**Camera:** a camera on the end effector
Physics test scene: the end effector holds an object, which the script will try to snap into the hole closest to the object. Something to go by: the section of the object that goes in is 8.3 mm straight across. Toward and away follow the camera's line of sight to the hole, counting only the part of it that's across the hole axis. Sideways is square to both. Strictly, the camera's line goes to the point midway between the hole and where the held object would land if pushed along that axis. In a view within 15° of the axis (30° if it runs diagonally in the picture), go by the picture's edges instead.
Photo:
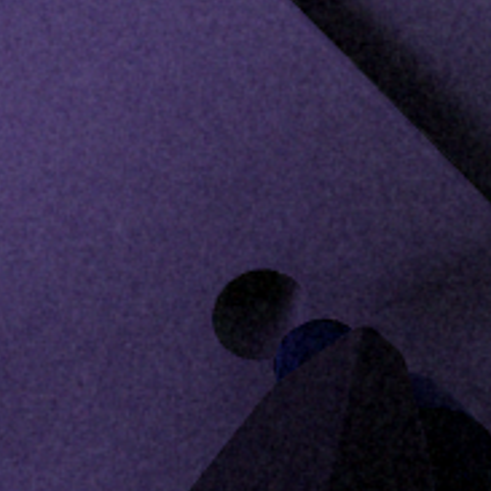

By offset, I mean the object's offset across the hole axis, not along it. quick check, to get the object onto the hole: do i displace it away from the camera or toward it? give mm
toward the camera, 1.6 mm
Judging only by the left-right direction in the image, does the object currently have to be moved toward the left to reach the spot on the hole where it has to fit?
Yes
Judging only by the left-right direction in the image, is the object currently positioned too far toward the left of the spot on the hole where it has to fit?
No
